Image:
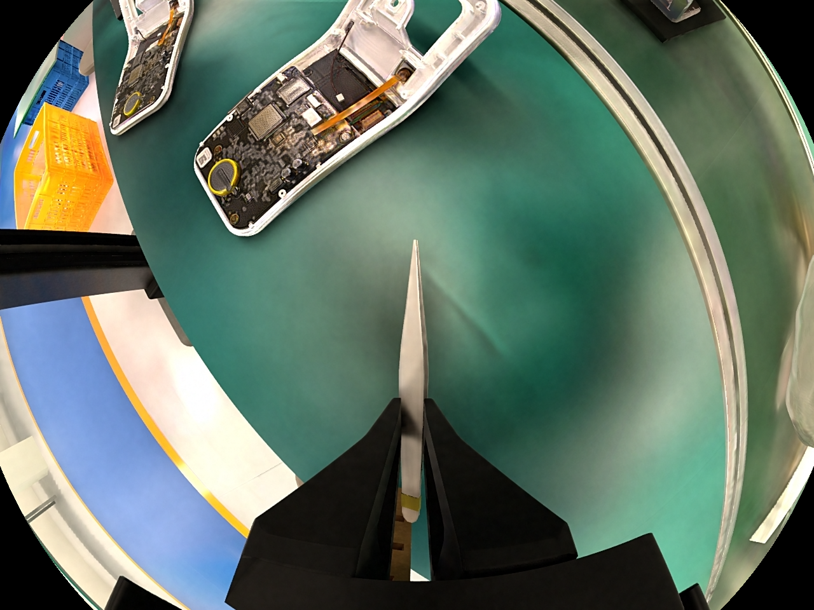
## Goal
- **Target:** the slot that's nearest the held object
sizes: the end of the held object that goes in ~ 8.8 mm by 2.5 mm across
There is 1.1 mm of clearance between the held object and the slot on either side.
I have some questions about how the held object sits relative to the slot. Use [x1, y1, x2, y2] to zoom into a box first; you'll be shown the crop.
[350, 460, 460, 570]
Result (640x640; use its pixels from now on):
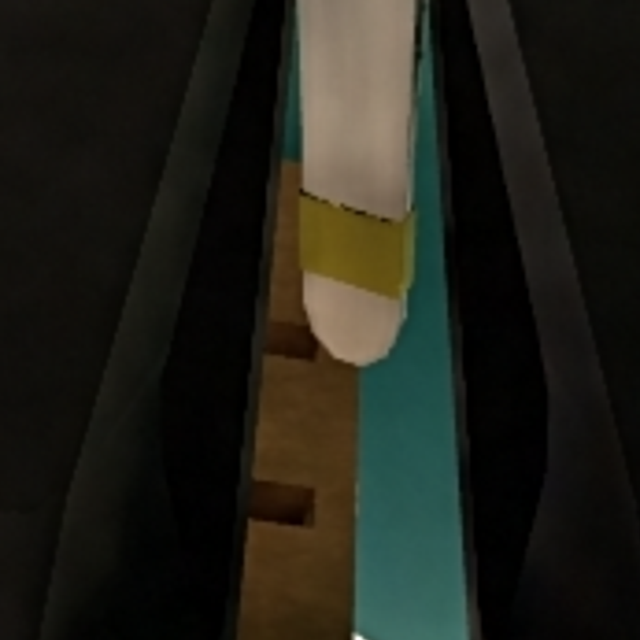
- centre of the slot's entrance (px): [251, 498]
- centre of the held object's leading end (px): [353, 353]
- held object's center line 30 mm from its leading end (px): [355, 95]
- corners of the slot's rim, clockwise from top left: [189, 468], [316, 488], [314, 528], [183, 508]
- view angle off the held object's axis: 41 deg
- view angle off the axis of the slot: 38 deg
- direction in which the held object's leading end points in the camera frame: [0.00, 0.99, 0.14]

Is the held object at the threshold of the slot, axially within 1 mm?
no
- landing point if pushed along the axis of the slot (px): [312, 468]
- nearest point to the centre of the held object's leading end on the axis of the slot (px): [289, 384]

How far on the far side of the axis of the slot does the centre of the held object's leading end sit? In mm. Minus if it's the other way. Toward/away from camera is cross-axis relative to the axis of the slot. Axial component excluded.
5.5

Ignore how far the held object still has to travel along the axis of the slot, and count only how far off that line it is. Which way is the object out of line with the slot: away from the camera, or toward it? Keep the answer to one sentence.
It is out of line away from the camera.

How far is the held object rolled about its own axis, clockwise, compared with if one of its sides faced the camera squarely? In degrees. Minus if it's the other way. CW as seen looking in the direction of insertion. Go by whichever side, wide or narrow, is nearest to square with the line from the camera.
24

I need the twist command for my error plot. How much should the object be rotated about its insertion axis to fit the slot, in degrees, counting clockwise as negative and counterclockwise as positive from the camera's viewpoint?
23°

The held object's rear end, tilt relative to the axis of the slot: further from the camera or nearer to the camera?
nearer

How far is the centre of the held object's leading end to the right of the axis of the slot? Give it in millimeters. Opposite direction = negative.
4.1

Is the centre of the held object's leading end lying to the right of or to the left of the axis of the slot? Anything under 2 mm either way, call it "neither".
right

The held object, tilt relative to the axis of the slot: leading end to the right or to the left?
right

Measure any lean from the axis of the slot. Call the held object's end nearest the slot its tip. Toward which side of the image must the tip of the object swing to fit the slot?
Left
